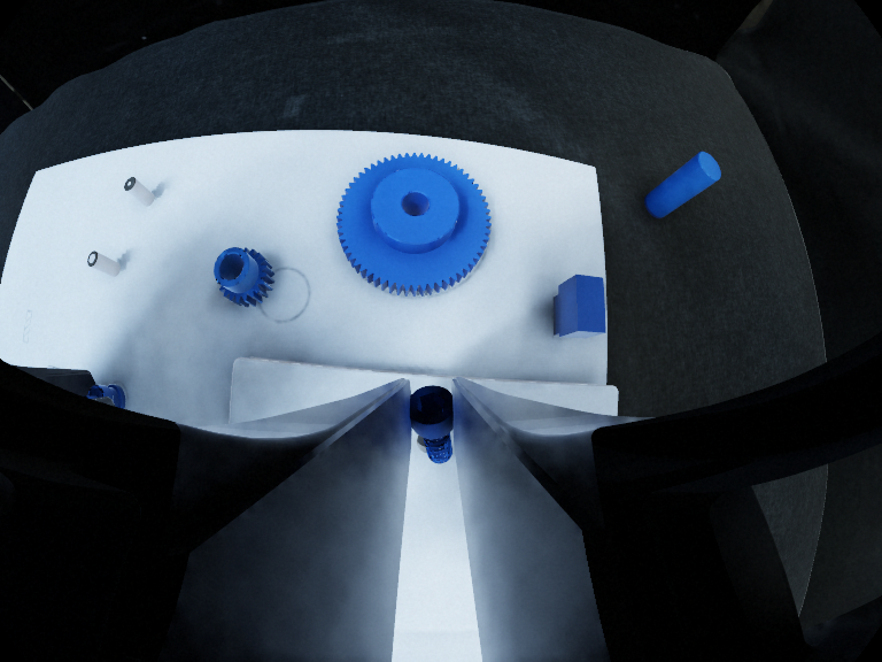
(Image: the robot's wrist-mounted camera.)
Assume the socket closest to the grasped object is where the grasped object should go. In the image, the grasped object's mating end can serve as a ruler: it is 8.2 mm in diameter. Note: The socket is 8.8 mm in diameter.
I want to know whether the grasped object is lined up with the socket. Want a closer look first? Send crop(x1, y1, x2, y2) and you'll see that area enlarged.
crop(360, 380, 520, 540)
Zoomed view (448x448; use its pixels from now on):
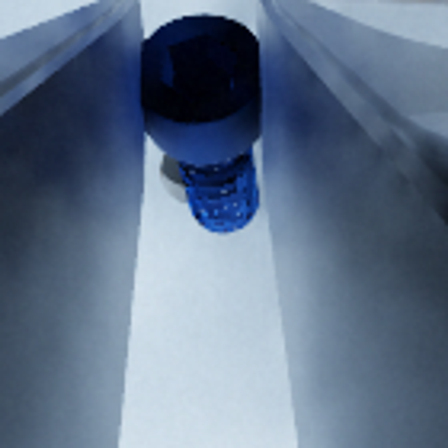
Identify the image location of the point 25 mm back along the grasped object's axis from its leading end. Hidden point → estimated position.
(202, 85)
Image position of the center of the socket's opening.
(196, 169)
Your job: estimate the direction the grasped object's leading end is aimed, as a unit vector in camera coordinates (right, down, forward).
[0.08, 0.72, 0.69]
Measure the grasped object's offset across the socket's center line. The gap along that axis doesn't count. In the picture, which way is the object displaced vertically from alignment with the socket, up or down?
Down
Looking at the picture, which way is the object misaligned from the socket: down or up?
Down
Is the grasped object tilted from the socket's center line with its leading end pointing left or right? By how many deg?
Right, 10°
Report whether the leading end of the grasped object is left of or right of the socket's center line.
Right
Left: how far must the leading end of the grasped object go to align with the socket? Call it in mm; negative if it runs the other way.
+2.4
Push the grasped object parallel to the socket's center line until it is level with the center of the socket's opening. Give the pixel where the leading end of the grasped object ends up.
(215, 187)
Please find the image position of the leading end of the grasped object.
(224, 201)
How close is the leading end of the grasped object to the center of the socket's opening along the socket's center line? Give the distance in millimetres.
Hard to tell when looking along the axis: roughly 5 to 19 mm. A side view would settle it.
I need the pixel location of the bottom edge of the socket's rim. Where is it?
(197, 204)
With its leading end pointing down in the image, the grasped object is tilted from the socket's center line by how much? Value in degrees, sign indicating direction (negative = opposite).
+37
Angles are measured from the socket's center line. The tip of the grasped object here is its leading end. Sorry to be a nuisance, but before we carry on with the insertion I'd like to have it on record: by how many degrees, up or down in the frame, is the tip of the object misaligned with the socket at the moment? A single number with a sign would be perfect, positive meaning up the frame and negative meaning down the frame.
-37°
